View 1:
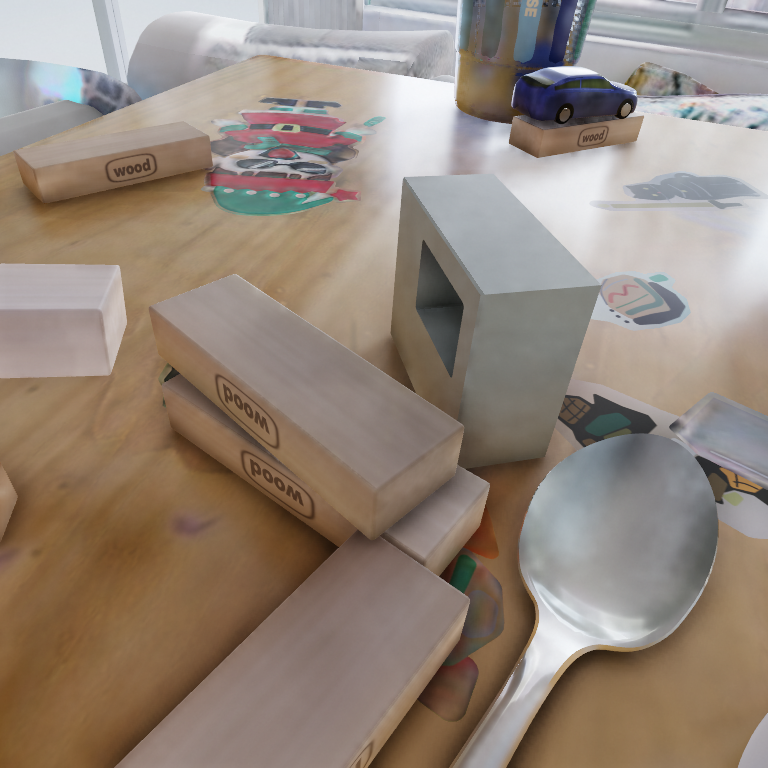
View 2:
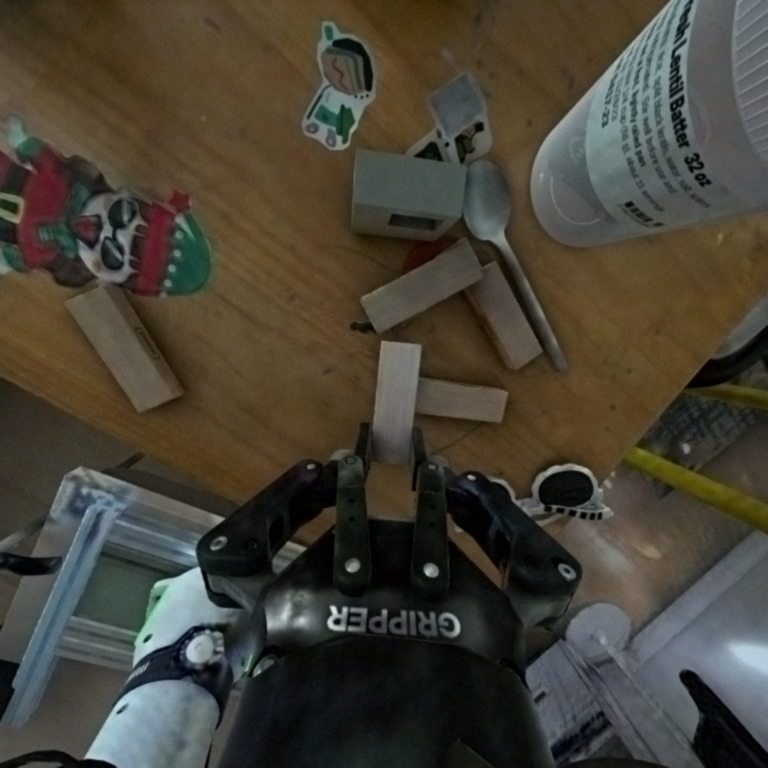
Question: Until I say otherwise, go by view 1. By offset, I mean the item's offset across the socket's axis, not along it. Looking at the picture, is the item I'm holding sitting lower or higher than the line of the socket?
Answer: higher
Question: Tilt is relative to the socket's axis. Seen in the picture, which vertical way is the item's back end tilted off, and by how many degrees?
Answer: Up, 4.5°
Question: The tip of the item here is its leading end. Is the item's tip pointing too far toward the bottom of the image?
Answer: Yes
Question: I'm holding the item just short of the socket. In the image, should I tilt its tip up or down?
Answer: Up
